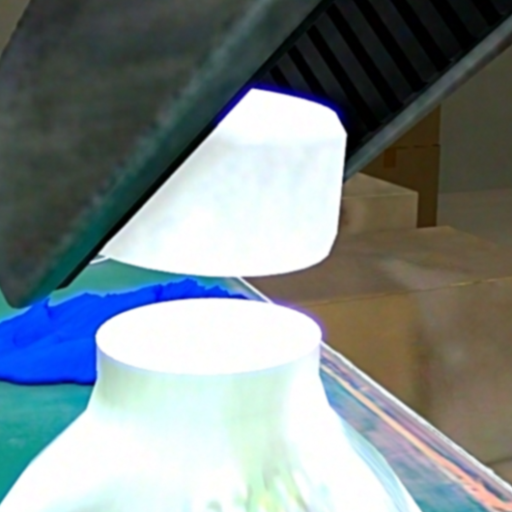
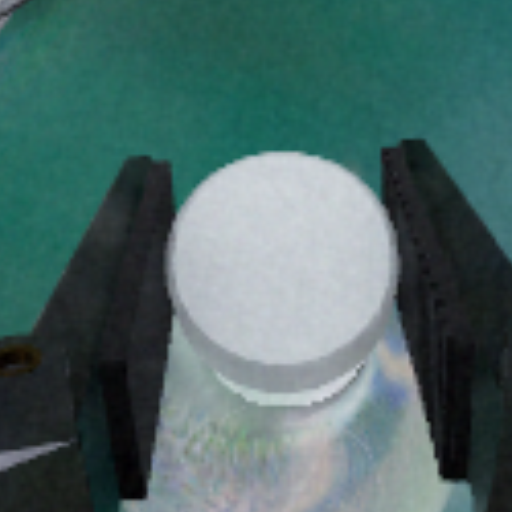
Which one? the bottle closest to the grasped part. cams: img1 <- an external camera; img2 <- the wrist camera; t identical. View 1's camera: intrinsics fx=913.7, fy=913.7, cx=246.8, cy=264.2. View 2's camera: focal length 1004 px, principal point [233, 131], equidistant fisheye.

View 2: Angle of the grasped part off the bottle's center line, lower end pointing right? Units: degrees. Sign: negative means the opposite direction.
-1
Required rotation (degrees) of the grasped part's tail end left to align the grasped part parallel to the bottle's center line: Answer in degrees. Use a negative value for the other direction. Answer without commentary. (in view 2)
+1
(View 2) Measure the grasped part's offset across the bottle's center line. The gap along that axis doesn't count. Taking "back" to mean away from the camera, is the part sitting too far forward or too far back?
too far back
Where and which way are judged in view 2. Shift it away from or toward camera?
Toward
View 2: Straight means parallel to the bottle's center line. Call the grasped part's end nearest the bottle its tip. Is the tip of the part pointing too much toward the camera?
No
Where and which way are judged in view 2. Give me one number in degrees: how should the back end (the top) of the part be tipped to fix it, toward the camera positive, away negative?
-7°
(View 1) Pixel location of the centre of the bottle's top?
[208, 331]
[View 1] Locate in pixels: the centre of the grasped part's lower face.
[199, 230]
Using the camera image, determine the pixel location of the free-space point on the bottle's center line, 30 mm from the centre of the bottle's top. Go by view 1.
[206, 106]
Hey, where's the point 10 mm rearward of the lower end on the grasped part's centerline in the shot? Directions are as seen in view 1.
[205, 156]
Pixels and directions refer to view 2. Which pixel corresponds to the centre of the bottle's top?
[286, 324]
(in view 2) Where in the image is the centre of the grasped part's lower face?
[283, 286]
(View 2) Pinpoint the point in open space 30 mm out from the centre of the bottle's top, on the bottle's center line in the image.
[279, 256]
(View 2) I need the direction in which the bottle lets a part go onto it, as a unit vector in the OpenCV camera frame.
[0.08, 0.51, 0.86]
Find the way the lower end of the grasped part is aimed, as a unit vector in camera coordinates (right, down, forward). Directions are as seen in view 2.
[0.06, 0.40, 0.91]
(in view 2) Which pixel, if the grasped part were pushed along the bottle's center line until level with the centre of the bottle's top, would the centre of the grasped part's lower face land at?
[286, 315]
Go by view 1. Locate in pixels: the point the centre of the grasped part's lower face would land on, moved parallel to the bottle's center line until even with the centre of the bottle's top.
[200, 329]
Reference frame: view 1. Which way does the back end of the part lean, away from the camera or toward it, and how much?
Toward the camera, 4 degrees.
